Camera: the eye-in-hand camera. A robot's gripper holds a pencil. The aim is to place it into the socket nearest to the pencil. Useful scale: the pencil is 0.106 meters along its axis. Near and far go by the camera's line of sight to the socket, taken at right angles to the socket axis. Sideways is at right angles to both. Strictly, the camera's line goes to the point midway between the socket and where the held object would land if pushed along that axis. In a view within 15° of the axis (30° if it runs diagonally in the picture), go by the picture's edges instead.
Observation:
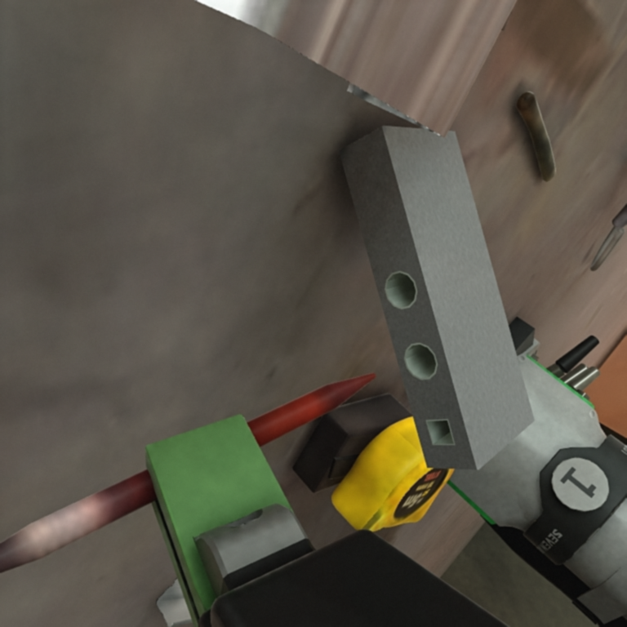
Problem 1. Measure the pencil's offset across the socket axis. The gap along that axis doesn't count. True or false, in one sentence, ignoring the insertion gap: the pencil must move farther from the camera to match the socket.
False, it must not move farther from the camera.

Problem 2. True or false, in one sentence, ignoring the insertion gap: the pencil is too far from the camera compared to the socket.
True, it is too far from the camera.

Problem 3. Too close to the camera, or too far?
Too far.

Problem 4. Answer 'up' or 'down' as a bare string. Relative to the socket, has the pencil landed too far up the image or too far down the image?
up

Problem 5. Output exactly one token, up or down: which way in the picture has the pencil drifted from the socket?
up

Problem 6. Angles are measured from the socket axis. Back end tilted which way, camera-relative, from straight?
Away from the camera.
